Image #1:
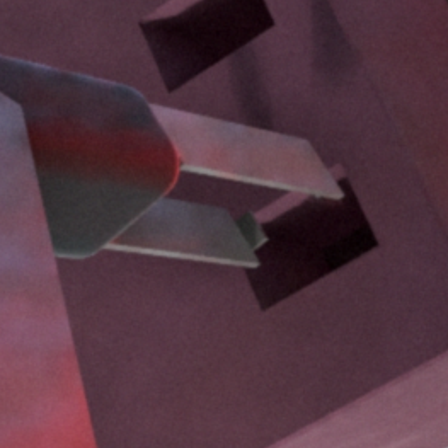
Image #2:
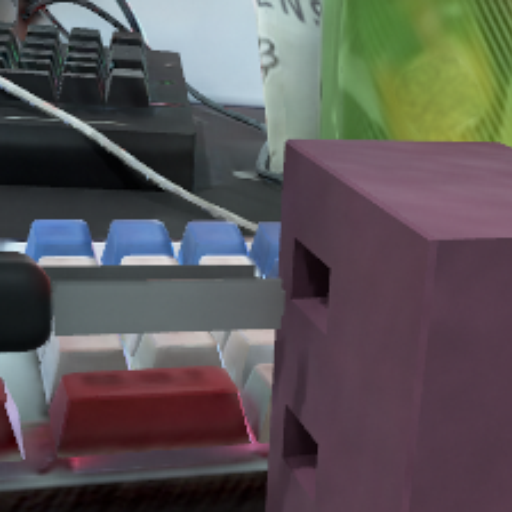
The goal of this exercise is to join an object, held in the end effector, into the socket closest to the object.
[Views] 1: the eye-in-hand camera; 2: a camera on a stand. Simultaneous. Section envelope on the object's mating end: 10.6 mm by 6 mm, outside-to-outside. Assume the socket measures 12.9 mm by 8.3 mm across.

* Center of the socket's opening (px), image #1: (301, 237)
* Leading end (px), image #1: (284, 204)
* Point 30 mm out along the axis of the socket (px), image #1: (112, 197)
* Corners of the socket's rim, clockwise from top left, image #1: (226, 230), (340, 161), (379, 245), (262, 312)
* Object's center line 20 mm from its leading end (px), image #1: (162, 182)
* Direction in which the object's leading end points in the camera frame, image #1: [0.63, 0.20, 0.75]
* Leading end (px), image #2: (271, 295)
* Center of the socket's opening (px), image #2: (309, 284)
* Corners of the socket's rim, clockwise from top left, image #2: (294, 236), (330, 268), (325, 334), (291, 299)
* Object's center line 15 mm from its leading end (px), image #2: (148, 297)
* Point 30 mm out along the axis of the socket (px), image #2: (56, 295)
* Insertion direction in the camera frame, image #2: [0.90, -0.09, 0.43]
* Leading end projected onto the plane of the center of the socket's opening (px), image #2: (304, 294)
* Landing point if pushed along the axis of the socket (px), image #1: (308, 210)
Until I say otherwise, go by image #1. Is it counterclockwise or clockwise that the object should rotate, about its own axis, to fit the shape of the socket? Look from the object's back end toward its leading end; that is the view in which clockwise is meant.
Clockwise
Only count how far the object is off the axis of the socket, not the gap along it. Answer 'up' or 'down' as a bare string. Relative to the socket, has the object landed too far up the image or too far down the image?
up
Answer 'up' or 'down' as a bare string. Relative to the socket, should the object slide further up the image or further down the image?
down
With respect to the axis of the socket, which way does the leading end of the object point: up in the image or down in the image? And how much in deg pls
Up, 2°
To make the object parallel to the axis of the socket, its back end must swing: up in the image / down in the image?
Up
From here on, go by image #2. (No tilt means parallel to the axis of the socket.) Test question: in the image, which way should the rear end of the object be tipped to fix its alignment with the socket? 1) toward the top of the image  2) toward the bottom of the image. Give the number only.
2
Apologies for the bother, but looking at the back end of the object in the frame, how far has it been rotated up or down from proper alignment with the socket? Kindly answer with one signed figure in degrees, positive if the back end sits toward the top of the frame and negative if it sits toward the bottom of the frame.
+2°
